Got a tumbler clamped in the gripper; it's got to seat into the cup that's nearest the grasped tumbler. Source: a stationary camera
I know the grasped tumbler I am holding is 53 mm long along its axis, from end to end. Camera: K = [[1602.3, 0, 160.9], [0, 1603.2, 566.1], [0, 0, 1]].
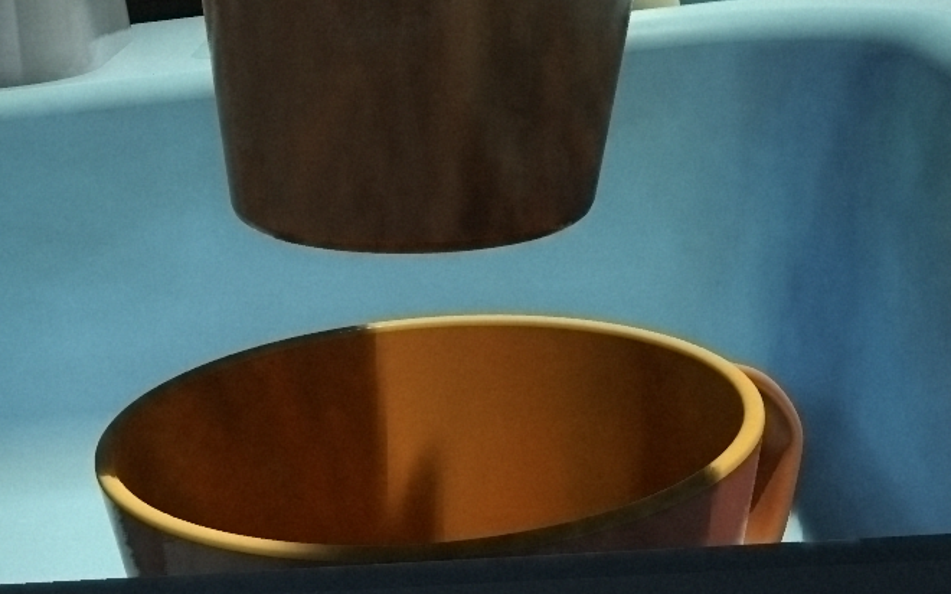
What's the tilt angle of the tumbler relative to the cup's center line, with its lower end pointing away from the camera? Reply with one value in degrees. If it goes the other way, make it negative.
1
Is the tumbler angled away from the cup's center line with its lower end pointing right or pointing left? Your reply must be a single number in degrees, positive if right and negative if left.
-5
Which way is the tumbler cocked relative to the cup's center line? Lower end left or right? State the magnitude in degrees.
5° left
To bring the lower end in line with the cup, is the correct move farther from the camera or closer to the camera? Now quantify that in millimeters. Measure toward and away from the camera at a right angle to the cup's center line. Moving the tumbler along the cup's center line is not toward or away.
0.5 mm closer
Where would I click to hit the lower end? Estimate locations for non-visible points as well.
(409, 208)
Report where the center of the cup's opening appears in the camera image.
(416, 413)
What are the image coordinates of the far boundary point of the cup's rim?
(410, 321)
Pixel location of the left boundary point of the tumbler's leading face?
(231, 211)
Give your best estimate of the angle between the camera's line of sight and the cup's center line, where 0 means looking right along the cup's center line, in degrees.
70
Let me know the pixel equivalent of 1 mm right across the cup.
11.3
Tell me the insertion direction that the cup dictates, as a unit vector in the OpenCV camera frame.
[0.13, 0.90, 0.42]
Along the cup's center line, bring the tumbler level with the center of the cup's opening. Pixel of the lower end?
(422, 410)
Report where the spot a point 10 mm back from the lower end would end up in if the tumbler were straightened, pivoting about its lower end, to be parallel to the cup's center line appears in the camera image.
(401, 88)
